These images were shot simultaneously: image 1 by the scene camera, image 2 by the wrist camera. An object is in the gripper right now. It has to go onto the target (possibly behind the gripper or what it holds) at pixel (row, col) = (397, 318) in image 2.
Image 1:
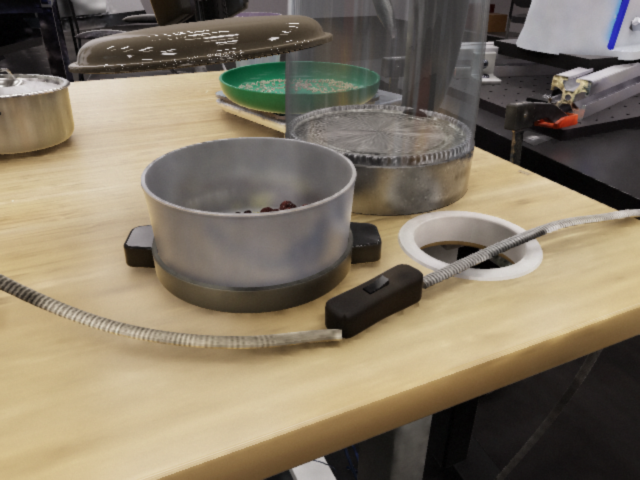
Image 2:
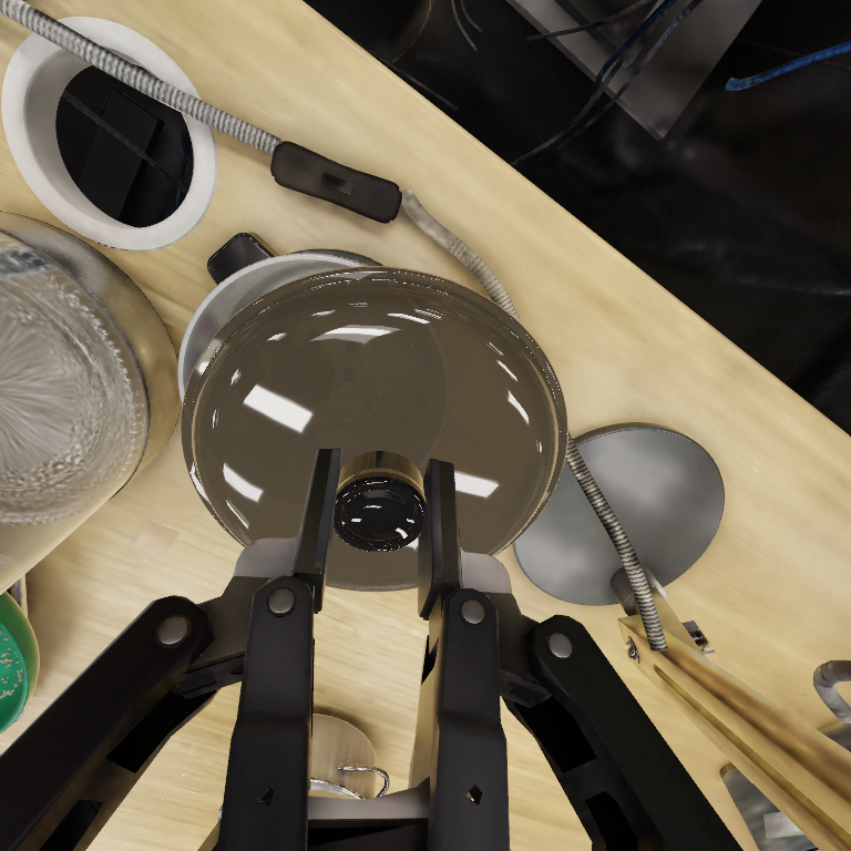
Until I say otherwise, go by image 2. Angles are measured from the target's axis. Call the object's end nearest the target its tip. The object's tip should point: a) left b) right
b
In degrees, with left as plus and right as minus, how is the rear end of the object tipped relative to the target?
-2°
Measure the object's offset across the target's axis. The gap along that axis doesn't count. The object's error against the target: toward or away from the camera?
Toward
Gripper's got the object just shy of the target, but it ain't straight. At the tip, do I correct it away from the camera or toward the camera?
Away
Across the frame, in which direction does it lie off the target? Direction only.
right
